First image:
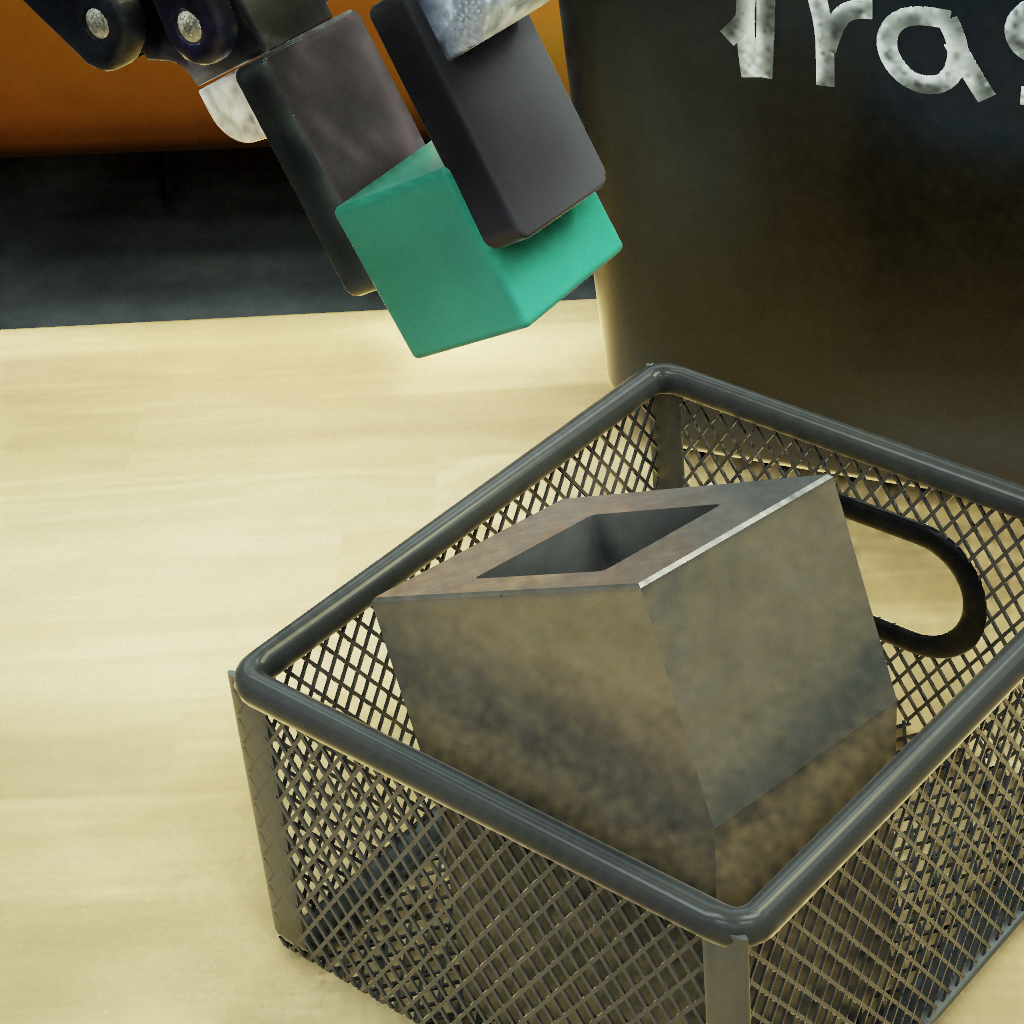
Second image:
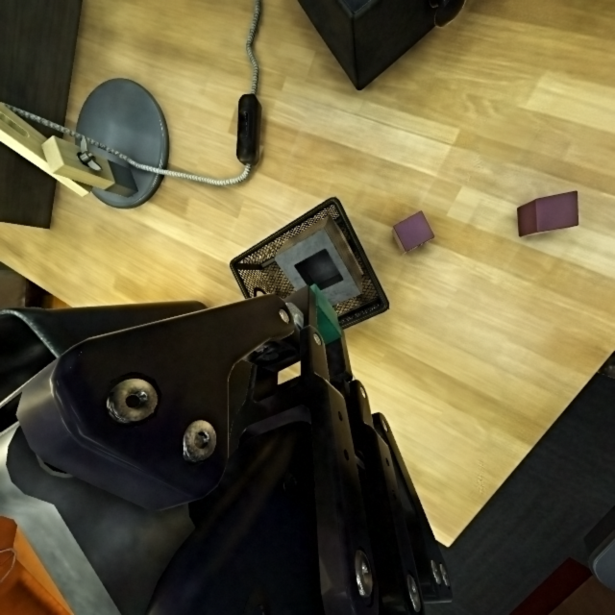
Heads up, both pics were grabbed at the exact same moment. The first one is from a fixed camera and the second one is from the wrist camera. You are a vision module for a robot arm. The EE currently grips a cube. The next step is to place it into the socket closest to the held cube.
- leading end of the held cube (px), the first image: (520, 305)
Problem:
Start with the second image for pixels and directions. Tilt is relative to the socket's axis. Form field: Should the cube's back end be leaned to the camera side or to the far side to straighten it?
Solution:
The back end should be leaned 6° to the far side.
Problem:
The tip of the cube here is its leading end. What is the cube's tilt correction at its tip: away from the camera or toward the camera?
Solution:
The tip needs 6° toward the camera.
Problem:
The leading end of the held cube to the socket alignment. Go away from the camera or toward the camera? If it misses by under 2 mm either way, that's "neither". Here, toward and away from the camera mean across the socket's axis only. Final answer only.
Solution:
toward
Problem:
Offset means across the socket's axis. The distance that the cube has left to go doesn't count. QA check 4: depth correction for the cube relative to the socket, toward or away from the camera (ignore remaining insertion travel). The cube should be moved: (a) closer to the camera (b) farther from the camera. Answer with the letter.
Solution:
a
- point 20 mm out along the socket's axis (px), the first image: (557, 412)
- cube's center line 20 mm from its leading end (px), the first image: (455, 185)
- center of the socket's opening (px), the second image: (318, 272)
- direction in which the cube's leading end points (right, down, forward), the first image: [0.47, 0.84, 0.27]
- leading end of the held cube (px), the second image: (309, 308)
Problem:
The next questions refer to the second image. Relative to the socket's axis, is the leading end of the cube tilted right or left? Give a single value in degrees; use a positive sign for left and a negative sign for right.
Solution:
11
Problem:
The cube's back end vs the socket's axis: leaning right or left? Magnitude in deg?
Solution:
right, 11°
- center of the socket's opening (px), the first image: (597, 541)
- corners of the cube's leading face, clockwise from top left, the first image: (412, 362), (512, 283), (628, 247), (528, 329)
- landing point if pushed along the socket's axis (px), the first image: (590, 532)
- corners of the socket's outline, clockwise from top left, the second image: (293, 265), (325, 248), (344, 279), (312, 294)
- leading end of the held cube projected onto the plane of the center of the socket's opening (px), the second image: (317, 281)
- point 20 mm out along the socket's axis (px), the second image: (314, 285)
